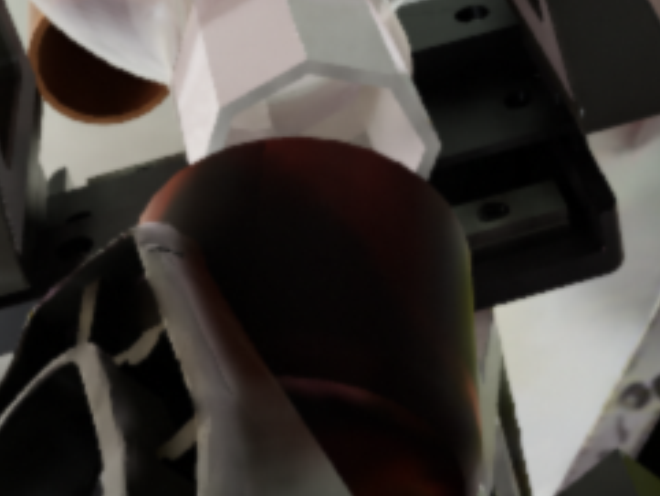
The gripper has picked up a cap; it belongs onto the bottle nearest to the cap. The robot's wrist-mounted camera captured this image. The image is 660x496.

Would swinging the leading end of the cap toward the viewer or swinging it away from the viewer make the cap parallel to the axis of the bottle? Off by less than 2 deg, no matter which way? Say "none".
none
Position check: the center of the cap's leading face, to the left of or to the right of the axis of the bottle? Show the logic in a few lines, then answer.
Leading end at (300, 272), bottle at (319, 166)
Gap along the axis ≈ 14.6 mm
Pushed straight on, it lands at (272, 172)
Its miss has a component of 46.9 px to the left
Scale that way ≈ 11.17 px/mm
Offset = 46.9 / 11.17 = 4.2 mm
=> left
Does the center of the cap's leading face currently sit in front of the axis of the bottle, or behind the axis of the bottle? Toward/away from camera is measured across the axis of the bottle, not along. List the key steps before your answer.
Leading end at (300, 272), bottle at (319, 166)
Gap along the axis ≈ 14.6 mm
Pushed straight on, it lands at (272, 172)
Its miss has a component of 8.6 px toward the viewer
Scale that way ≈ 9.1 px/mm
Offset = 8.6 / 9.1 = 0.9 mm
=> in front
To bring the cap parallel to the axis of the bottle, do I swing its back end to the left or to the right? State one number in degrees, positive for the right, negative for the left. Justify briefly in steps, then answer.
Leading end at (300, 272)
10 mm back along its center line: (295, 360)
If it were straight, that would be at (323, 352)
The difference has a component of 28.7 px to the left
At about 13.12 px/mm, that's 28.7 / 13.12 = 2.2 mm
Its back end leans asin(2.2 / 10) = 13° that way, so its leading end points to the right
=> 13
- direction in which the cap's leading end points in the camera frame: [0.00, -0.61, 0.79]
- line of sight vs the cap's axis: 42 deg
